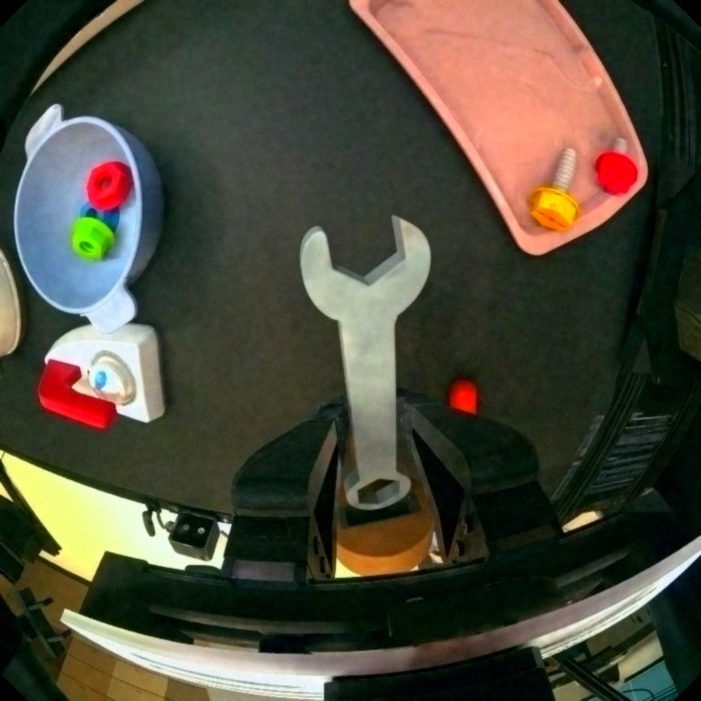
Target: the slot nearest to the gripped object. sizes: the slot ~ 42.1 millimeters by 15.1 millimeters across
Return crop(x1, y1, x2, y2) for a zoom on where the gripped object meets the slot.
crop(240, 330, 520, 610)
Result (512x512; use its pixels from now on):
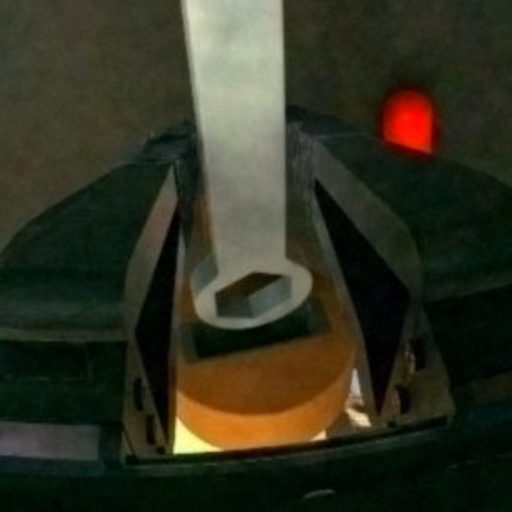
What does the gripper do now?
Swing the gripped object's tail end 8.2 deg to the far side, pivoting on its leading end. Shift the gripped object 4 mm to the near side. Then slide it straight in.
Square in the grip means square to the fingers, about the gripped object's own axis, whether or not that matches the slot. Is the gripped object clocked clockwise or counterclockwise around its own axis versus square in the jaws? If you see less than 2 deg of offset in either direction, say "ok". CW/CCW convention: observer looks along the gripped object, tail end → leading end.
Counterclockwise
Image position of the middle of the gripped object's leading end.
x=253, y=314
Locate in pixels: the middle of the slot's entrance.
x=255, y=329
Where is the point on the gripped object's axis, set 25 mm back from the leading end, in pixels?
x=250, y=274
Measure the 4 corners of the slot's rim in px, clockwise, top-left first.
x=190, y=325, x=308, y=300, x=321, y=332, x=197, y=359
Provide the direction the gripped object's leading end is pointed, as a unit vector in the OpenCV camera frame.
[0.10, 0.84, 0.54]
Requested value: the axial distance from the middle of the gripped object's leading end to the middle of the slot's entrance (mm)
3
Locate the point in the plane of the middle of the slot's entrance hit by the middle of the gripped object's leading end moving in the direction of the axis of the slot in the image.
x=254, y=320
